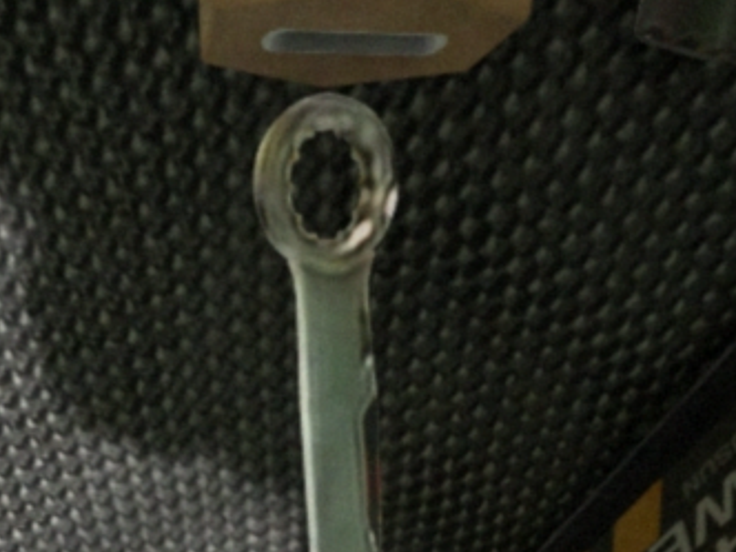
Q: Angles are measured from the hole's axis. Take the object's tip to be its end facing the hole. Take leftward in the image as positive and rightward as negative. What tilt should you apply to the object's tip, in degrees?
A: -3°
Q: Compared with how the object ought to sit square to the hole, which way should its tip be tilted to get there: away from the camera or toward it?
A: Away from the camera
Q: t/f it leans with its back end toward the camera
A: false
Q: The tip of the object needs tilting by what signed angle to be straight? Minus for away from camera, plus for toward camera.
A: -7°
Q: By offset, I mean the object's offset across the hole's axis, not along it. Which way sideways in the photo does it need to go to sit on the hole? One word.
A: right
